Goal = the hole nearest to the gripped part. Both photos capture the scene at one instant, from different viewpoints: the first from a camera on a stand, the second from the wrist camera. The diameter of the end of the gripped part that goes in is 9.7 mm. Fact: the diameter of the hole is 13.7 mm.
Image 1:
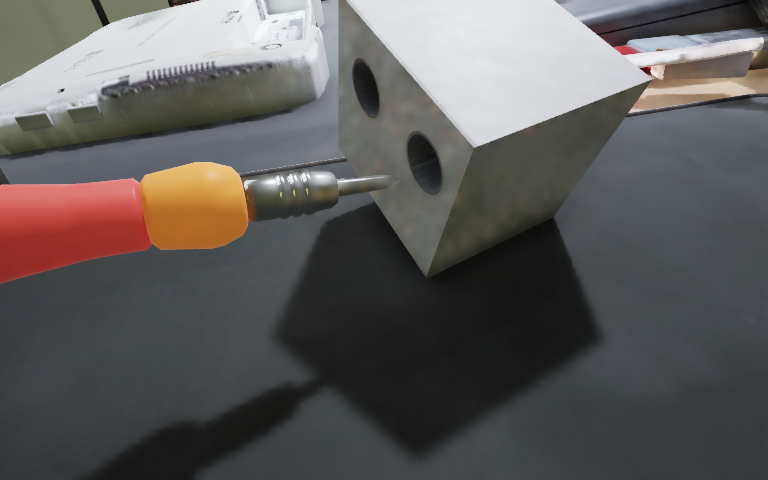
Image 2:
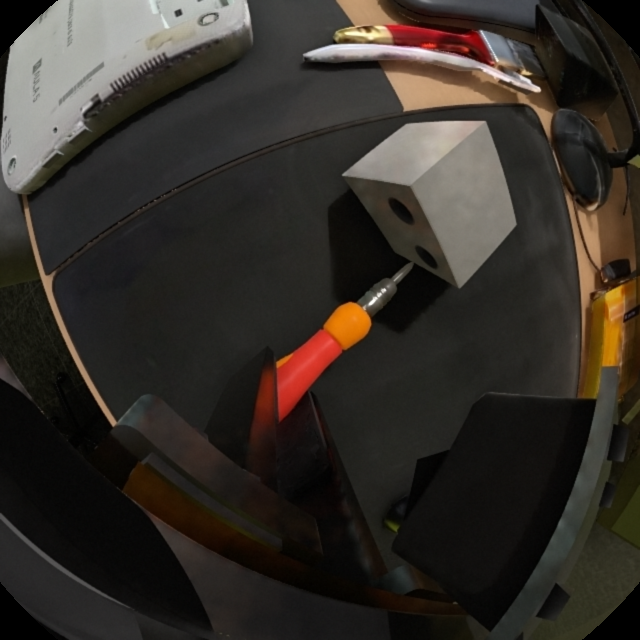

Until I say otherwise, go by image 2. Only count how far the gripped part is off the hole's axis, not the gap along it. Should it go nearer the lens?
Yes

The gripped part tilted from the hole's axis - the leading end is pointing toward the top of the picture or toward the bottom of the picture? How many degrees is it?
0 degrees

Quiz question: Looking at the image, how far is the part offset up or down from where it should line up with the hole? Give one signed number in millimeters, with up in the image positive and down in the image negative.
+2.6 mm

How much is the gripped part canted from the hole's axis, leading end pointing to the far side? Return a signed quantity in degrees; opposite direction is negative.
12
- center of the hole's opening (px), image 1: [423, 163]
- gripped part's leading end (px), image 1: [399, 179]
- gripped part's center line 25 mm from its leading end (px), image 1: [292, 194]
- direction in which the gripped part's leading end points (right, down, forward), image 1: [0.90, -0.17, 0.39]
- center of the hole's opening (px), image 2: [426, 257]
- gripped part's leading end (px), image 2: [413, 262]
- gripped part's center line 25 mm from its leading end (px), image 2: [377, 297]
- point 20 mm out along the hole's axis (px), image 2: [397, 286]
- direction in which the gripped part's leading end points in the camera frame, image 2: [0.73, -0.67, 0.13]
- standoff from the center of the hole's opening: 5.8 mm
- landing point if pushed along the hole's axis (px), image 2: [421, 254]
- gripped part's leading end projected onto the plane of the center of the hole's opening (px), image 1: [420, 171]

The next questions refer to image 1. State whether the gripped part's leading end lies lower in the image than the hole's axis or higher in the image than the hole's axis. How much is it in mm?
lower, 1.4 mm

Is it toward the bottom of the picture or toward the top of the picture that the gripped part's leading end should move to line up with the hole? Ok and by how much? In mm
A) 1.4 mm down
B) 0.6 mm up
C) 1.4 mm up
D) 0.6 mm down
C
